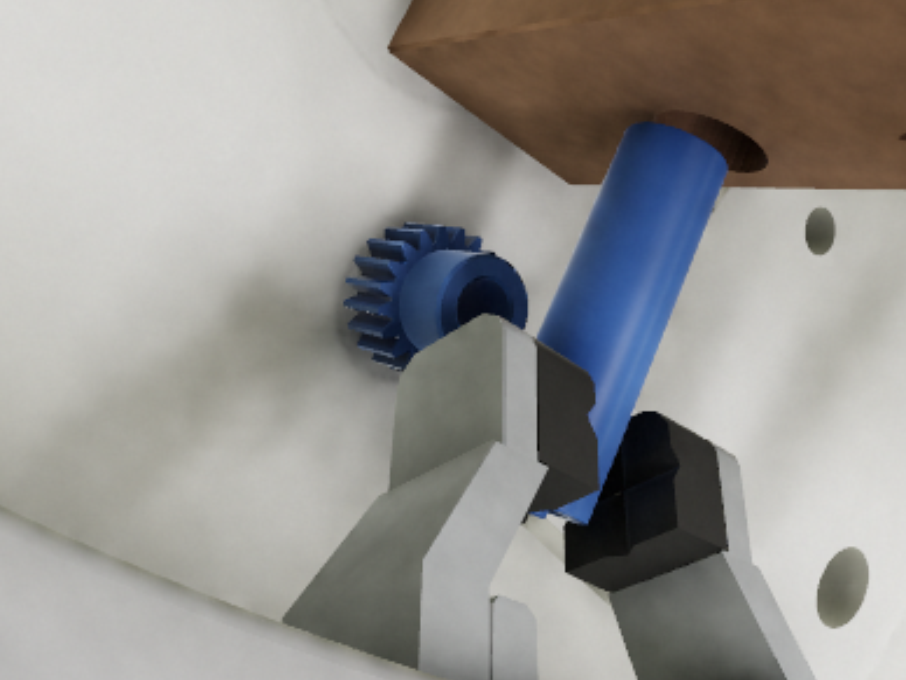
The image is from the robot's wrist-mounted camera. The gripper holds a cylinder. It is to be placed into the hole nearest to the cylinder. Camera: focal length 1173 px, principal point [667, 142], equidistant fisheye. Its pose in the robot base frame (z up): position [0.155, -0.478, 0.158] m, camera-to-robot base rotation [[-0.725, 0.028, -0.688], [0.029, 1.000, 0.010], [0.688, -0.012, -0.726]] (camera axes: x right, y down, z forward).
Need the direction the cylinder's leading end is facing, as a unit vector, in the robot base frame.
[-0.54, -0.84, -0.02]
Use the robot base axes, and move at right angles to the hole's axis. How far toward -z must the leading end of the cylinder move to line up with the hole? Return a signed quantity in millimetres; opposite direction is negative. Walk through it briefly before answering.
Move to the right ≈ 3.7 mm, along [-0.64, 0.41, 0.65]
Move further from the camera ≈ -1.2 mm, along [-0.55, 0.35, -0.76]
z: 3.7 × 0.65 + -1.2 × -0.76 = 3.3 mm
Answer: -3.3
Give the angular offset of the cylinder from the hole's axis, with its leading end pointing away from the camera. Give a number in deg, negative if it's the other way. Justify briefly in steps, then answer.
Leading end at [677, 146]
30 mm back along its center line: [591, 355]
If it were straight, that would be at [590, 355]
The difference has a component of 0.6 px nearer to the camera
At about 1.41 px/mm, that's 0.6 / 1.41 = 0.4 mm
Its rear end leans asin(0.4 / 30) = 1° that way, so its leading end points further from the camera
Answer: +1
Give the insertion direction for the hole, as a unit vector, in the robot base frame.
[-0.54, -0.84, 0.00]
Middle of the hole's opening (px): [709, 142]
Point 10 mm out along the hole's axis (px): [682, 209]
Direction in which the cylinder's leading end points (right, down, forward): [0.36, -0.86, 0.37]
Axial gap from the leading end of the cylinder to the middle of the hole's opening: 1.8 mm
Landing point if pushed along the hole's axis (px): [682, 134]
